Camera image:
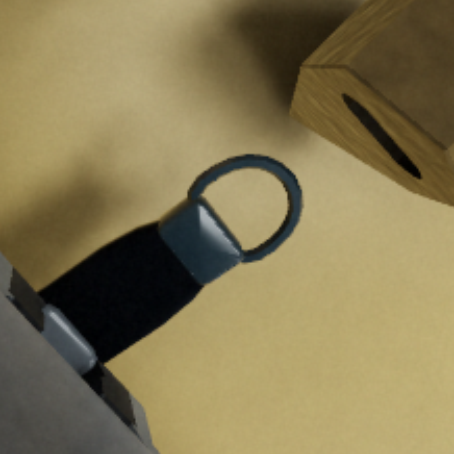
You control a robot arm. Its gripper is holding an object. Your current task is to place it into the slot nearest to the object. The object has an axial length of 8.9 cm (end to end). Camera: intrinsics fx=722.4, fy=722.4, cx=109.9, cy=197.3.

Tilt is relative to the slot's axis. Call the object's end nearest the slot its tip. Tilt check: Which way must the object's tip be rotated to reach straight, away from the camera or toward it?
The tip must be rotated 8.7° away from the camera.
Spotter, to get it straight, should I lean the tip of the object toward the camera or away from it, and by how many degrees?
Away from the camera, 8.7°
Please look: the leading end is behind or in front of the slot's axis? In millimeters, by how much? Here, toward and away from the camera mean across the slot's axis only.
In front, 3.2 mm
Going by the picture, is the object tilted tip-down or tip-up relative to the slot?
tip-down
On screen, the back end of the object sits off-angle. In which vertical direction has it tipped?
Up
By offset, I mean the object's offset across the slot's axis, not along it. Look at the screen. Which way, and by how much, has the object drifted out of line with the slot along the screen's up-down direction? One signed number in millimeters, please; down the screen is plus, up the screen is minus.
-6.2 mm
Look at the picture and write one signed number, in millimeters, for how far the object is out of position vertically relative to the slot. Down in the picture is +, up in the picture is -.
-6.2 mm
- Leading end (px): (294, 174)
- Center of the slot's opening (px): (382, 137)
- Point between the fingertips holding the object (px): (39, 347)
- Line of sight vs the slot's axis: 75.5 degrees
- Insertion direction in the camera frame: [0.71, -0.70, -0.06]
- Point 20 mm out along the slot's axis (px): (303, 213)
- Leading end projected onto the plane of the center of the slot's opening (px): (360, 110)
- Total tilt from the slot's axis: 13.3 degrees
